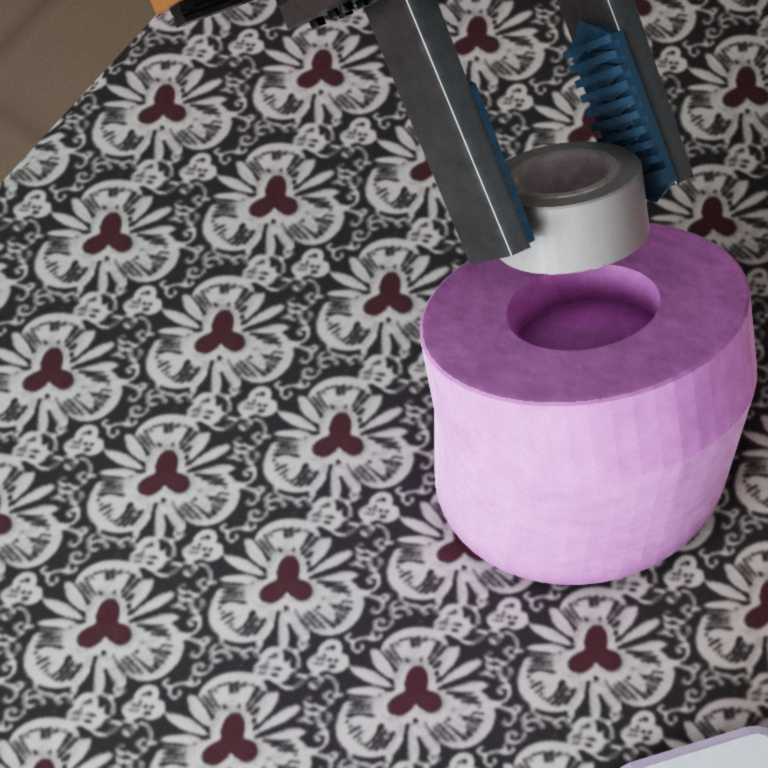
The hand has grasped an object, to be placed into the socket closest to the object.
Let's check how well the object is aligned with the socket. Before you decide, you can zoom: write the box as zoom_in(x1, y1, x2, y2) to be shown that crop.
zoom_in(420, 150, 670, 400)
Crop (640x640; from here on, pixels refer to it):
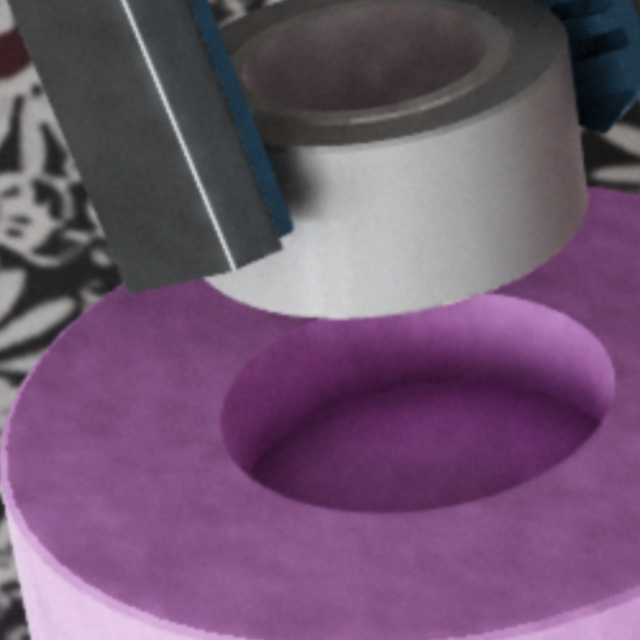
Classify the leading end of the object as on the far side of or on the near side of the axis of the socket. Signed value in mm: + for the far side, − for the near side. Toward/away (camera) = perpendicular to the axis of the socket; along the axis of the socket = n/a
1.9
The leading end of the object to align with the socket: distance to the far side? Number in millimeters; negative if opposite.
-1.9
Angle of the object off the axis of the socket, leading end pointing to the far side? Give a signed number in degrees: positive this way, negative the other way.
-6
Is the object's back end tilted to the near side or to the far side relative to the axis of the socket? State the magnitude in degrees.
Far side, 6 degrees
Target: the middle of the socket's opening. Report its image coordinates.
(416, 399)
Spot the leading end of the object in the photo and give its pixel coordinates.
(390, 228)
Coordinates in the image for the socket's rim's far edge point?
(401, 295)
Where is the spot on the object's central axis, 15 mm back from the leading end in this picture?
(370, 92)
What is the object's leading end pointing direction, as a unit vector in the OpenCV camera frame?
[0.17, 0.86, 0.48]
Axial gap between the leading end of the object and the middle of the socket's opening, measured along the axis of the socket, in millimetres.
19.4 mm
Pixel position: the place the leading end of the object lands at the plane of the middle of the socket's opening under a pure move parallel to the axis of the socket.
(413, 389)
